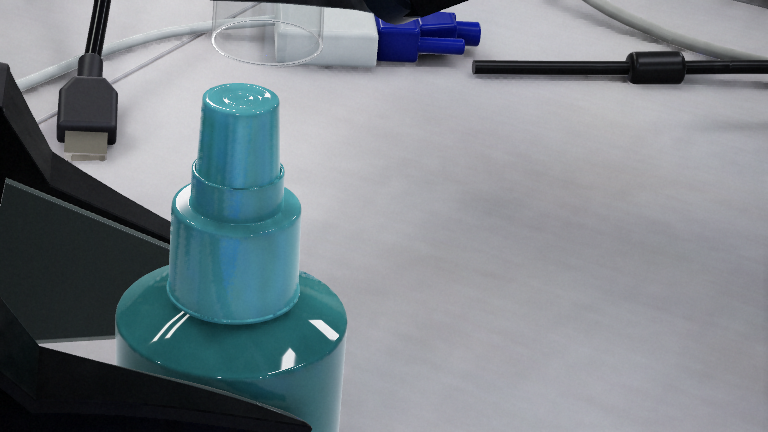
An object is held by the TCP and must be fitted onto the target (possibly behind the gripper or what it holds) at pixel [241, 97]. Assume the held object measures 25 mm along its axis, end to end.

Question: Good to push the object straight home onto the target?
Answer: Not yet. Shift the object 4.3 mm left. Then slide it straight on.
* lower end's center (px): [267, 43]
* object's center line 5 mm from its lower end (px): [268, 18]
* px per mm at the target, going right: 5.4
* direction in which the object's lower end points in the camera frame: [-0.09, 0.86, 0.50]
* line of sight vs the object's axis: 66°
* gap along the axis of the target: 11.0 mm
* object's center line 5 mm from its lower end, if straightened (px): [268, 17]
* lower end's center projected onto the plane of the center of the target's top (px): [264, 97]
